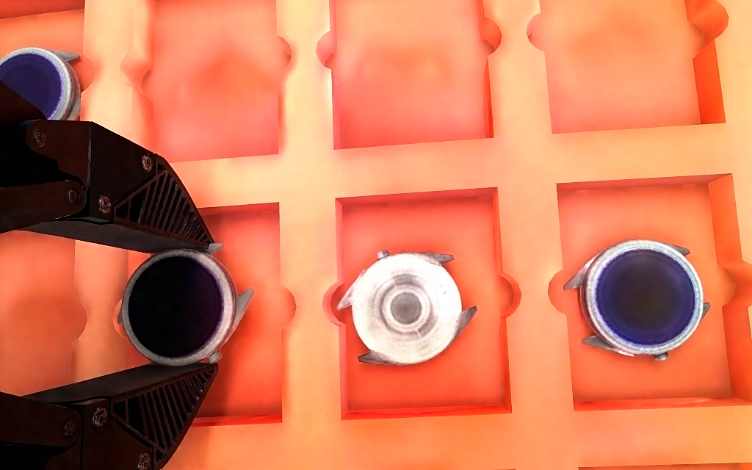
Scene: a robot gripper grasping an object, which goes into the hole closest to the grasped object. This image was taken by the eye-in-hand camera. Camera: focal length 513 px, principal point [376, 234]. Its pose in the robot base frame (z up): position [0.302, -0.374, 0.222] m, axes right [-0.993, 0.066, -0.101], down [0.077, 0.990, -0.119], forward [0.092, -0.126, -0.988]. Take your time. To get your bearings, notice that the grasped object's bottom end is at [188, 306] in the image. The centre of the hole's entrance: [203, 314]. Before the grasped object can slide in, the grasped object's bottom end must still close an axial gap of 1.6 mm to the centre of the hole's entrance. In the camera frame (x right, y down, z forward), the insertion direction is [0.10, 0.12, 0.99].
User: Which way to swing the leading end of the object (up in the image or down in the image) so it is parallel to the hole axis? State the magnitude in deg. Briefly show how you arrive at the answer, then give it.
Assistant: Leading end at [188, 306]
10 mm back along its center line: [175, 306]
If it were straight, that would be at [175, 306]
The difference has a component of 0.3 px up in the image
At about 2.85 px/mm, that's 0.3 / 2.85 = 0.1 mm
Its rear end leans asin(0.1 / 10) = 1° that way, so its leading end points down in the image
=> up, 1°
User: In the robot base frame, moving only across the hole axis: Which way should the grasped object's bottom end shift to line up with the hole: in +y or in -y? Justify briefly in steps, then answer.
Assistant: Move down in the image ≈ 3.4 mm, along [0.01, 1.00, 0.00]
Move away from the camera ≈ -5.1 mm, along [1.00, -0.01, 0.00]
y: 3.4 × 1.0 + -5.1 × -0.01 = 3.5 mm
=> +y
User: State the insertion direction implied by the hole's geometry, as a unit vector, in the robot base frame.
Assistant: [0.00, 0.00, -1.00]
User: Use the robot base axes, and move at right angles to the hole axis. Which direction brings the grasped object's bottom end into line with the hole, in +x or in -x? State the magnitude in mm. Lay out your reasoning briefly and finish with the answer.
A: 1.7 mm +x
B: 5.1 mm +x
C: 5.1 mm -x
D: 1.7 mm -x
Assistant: Move down in the image ≈ 3.4 mm, along [0.01, 1.00, 0.00]
Move away from the camera ≈ -5.1 mm, along [1.00, -0.01, 0.00]
x: 3.4 × 0.01 + -5.1 × 1.0 = -5.1 mm
=> C
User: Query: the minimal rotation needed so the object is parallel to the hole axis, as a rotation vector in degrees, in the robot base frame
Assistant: [-1, 0, 0]
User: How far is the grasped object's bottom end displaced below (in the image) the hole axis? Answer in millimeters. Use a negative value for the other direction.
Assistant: -3.4
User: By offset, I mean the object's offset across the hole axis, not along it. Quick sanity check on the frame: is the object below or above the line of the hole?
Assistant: Above
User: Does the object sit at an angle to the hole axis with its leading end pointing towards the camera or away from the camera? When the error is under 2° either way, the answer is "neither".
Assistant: neither
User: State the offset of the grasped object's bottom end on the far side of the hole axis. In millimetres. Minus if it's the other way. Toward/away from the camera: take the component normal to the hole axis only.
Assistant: 5.1
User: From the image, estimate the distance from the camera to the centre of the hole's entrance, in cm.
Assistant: 20.5 cm
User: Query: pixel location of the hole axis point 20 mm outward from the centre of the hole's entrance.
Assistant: [177, 316]
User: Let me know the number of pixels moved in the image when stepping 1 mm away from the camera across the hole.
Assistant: 2.6
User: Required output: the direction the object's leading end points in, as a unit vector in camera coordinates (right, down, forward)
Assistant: [0.09, 0.13, 0.99]
